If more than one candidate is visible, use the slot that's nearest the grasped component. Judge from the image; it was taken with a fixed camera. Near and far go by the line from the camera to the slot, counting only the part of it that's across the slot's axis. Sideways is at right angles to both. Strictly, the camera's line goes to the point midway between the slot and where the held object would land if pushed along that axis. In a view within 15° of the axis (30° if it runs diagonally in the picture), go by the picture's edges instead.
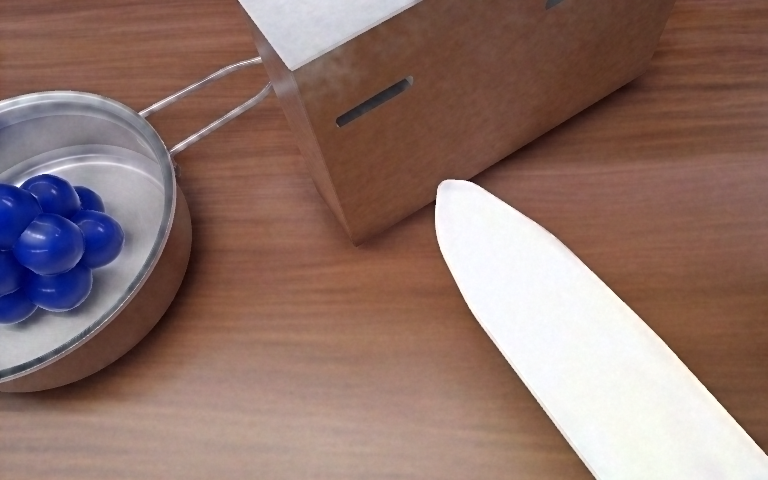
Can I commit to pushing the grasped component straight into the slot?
Not yet. Tilt the grasped component's back end 6 degrees to the near side, pivoting on its leading end. Twist it 3 degrees clockwise, as seen from its back end. Then guide it straight in.

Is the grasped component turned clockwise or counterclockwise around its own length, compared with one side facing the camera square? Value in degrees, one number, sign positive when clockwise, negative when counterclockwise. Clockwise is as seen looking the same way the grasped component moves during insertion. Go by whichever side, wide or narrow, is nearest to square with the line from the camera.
15
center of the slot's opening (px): (375, 101)
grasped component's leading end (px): (443, 181)
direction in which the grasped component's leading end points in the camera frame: [-0.53, -0.78, 0.33]
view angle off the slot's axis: 54 degrees
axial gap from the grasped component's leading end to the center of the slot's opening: 27.0 mm
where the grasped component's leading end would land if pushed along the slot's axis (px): (377, 101)
